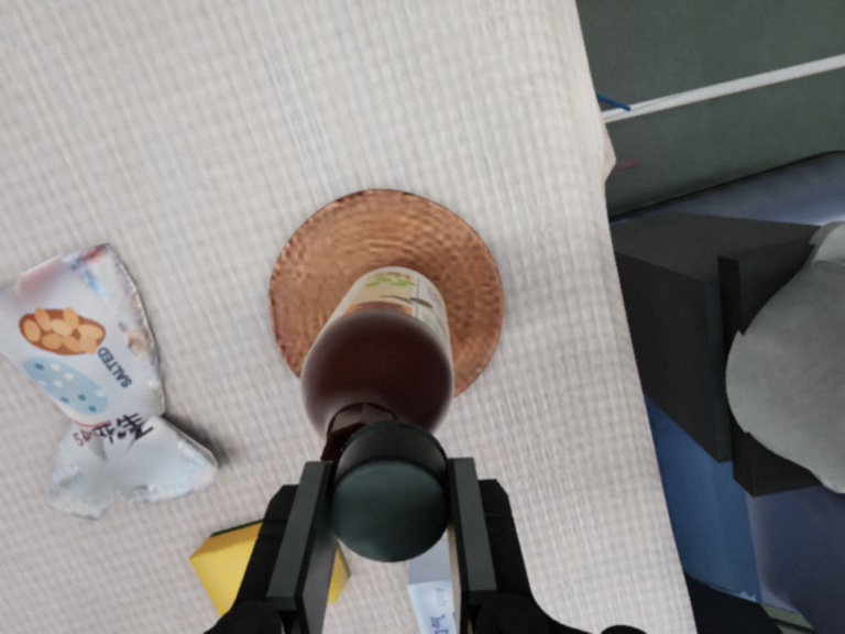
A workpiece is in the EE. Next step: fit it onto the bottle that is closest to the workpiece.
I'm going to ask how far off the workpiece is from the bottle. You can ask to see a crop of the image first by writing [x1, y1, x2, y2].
[270, 320, 550, 600]
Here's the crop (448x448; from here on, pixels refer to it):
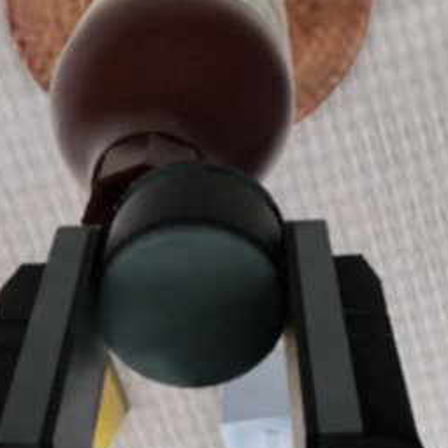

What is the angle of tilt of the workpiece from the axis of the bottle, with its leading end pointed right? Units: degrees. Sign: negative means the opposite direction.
-1

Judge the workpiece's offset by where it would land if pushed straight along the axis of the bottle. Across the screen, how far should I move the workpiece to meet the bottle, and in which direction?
9.6 mm to the left

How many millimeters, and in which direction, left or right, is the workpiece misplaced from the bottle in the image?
9.6 mm, right

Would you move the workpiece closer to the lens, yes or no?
No

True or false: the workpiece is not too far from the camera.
True

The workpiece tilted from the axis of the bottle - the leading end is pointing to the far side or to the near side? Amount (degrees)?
1° to the near side

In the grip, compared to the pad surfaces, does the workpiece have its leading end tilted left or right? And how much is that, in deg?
1° right
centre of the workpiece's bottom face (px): (197, 240)
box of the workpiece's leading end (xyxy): [107, 160, 285, 316]
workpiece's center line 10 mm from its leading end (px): (193, 277)
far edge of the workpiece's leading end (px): (182, 316)
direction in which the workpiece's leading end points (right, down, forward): [-0.01, -0.27, 0.96]
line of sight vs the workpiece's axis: 33°

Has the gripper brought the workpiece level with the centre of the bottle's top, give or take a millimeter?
no
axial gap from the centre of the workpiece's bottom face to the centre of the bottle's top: 1.43 cm
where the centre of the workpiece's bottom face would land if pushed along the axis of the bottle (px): (202, 197)
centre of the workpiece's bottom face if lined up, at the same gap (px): (134, 266)
